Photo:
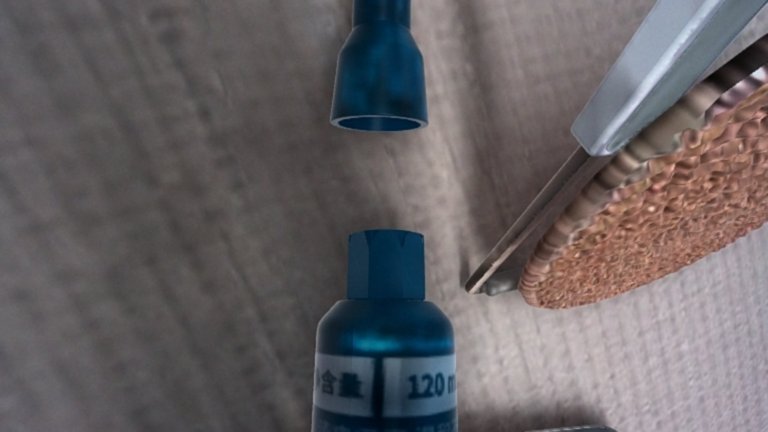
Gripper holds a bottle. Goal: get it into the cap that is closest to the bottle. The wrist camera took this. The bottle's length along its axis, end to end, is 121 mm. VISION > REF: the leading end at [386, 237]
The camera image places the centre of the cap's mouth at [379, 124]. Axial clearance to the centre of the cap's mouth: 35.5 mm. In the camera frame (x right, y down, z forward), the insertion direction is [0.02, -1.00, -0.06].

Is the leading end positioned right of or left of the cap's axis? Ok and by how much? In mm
Right, 3.1 mm

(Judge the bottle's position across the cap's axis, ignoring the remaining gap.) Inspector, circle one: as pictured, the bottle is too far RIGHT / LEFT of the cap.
Right

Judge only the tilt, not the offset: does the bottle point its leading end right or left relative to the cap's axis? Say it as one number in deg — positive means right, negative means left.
-0.6

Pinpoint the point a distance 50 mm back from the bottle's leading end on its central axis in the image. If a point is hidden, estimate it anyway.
[385, 410]

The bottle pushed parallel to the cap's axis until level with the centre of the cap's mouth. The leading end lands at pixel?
[389, 124]

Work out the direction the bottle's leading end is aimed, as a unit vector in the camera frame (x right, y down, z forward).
[0.01, -0.97, 0.25]

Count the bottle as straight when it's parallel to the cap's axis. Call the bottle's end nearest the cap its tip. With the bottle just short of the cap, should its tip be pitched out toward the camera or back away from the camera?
Out toward the camera

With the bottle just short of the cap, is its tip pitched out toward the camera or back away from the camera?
Back away from the camera

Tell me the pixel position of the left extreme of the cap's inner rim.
[337, 123]
